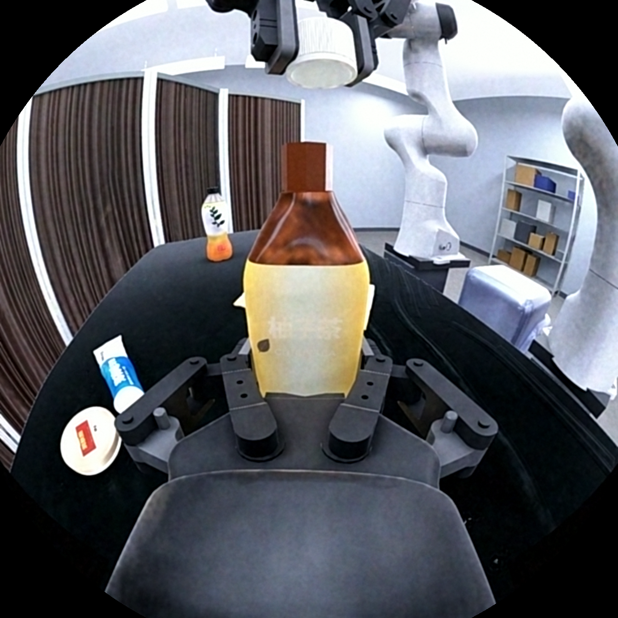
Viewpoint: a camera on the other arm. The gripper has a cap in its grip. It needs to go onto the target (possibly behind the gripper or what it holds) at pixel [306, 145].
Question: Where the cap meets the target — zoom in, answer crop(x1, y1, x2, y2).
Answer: crop(230, 20, 410, 200)
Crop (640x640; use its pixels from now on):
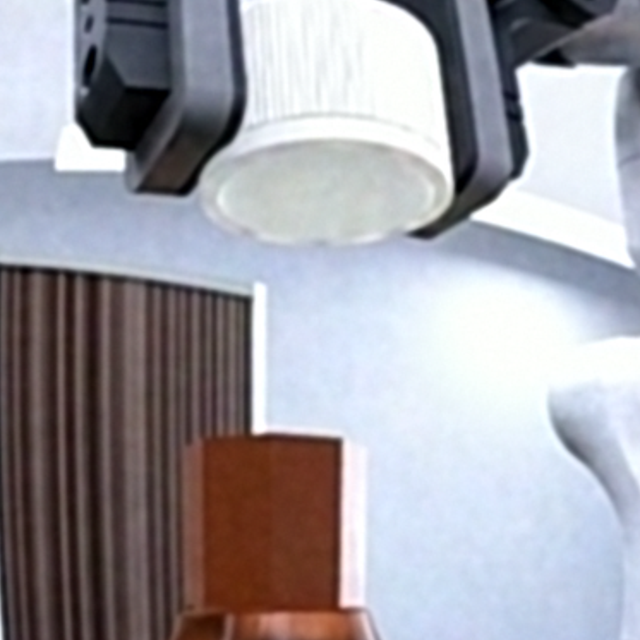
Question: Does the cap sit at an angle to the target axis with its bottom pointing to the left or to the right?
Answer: Right
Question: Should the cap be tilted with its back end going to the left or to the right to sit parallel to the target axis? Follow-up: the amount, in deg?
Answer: 2° right
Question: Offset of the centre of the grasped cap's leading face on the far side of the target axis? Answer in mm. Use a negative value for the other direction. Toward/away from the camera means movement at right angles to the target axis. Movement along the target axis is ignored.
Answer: -12
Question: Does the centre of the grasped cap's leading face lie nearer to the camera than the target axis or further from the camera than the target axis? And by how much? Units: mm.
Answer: 12 mm nearer
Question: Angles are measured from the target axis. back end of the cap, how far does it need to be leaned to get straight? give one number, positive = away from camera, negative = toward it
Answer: -4°
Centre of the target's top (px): (273, 446)
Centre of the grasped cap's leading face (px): (326, 197)
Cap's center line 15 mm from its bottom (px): (320, 107)
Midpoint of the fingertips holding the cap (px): (316, 144)
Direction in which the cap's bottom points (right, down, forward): [0.04, 0.90, 0.44]
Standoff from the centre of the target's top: 32 mm
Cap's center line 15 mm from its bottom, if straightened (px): (325, 103)
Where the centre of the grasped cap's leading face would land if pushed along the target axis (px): (326, 431)
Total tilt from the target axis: 5°
